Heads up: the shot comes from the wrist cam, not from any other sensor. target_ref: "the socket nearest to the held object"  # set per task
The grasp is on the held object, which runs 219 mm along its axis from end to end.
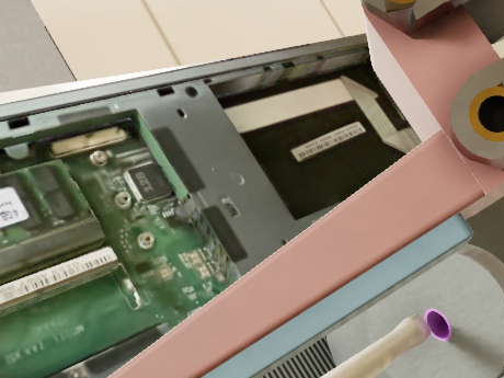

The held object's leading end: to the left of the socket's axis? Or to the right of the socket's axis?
Left
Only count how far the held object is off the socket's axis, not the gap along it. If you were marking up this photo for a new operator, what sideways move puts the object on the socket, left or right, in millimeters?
Right, 3.3 mm
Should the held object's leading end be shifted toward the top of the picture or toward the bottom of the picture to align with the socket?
Down
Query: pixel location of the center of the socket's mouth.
(437, 324)
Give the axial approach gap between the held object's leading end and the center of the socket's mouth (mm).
3.9 mm
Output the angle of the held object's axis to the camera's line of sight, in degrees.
15°
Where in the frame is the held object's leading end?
(424, 323)
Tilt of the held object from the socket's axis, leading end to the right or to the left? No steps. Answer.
Left
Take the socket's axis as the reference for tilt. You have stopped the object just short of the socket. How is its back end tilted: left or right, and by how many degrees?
Right, 4°
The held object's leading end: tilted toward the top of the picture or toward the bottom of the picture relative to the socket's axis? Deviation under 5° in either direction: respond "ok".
ok
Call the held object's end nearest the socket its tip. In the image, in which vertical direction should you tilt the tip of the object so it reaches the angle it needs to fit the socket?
Up
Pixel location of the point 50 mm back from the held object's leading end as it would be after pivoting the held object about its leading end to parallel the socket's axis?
(371, 359)
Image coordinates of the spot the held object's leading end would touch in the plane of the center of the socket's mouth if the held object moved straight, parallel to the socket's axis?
(427, 321)
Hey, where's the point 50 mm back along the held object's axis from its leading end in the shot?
(384, 354)
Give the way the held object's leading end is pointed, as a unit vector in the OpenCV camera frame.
[0.29, 0.02, 0.96]
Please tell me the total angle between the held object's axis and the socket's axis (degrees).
4°
